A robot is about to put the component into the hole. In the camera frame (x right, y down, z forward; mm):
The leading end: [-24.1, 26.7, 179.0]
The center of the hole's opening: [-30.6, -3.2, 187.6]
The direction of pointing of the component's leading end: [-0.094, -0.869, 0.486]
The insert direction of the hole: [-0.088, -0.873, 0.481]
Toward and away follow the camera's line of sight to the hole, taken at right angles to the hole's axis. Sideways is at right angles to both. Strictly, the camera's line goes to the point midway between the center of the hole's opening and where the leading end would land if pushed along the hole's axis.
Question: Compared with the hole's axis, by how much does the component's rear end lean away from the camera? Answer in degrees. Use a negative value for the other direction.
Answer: 0
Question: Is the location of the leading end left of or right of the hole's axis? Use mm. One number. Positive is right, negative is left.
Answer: 4.7
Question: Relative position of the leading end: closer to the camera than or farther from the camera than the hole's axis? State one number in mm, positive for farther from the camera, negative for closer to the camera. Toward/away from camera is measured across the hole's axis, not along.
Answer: 6.4
